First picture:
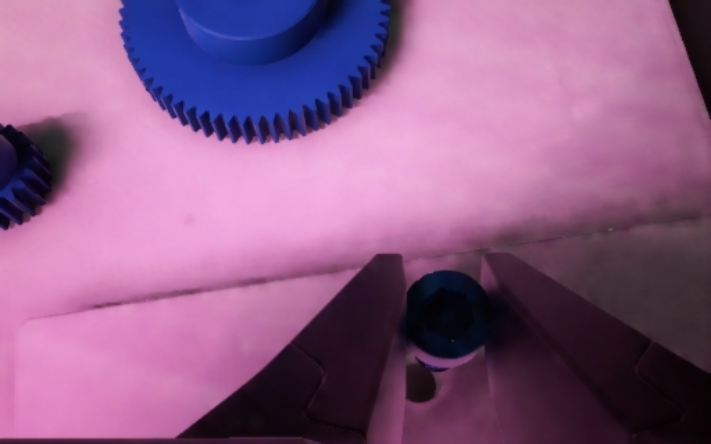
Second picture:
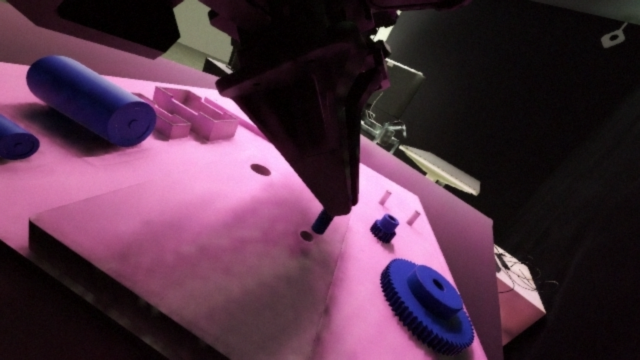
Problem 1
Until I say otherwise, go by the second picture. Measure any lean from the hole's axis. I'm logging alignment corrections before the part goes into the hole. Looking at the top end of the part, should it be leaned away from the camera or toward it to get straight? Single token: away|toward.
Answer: toward
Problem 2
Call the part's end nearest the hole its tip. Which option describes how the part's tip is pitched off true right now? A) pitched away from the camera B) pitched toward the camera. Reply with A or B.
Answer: B
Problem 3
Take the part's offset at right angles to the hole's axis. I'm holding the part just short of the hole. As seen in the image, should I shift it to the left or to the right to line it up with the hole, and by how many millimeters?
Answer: To the left, 3.4 mm
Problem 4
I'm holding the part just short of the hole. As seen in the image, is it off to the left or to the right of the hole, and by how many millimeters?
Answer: To the right, 3.4 mm
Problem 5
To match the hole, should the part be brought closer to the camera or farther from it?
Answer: Farther
